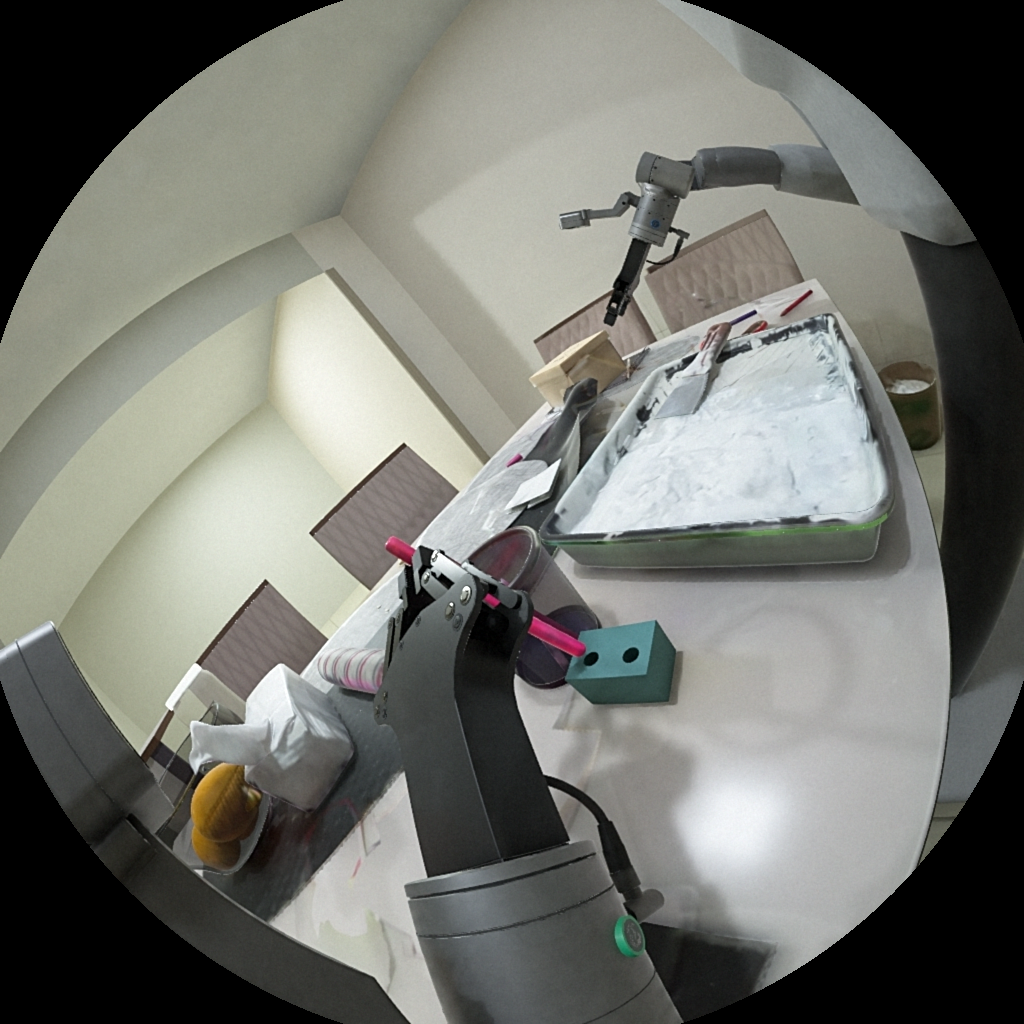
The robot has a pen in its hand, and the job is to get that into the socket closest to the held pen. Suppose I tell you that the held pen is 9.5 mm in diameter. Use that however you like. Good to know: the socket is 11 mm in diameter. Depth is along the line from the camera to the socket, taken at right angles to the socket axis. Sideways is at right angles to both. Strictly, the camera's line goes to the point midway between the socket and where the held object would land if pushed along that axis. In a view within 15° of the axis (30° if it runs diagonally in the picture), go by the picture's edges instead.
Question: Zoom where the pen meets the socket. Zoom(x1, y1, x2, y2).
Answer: zoom(520, 600, 620, 700)
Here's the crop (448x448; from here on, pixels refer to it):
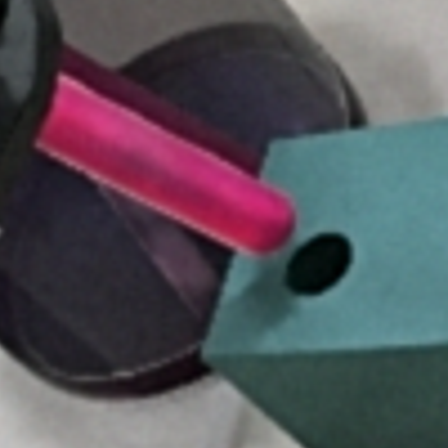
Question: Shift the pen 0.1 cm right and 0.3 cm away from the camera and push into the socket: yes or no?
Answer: No. That move goes the wrong way. Swing the pen's upper end 16 degrees right and 8 degrees towards the camera, pivoting on its lower end. Shift the pen 0.1 cm right and 0.3 cm towards the camera. Then slide it straight in.
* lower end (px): [279, 229]
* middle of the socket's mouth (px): [318, 264]
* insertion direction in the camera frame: [0.60, 0.73, 0.34]
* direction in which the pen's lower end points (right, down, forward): [0.82, 0.53, 0.23]
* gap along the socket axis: 0.7 cm
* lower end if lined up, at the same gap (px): [292, 237]
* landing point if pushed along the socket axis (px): [305, 257]
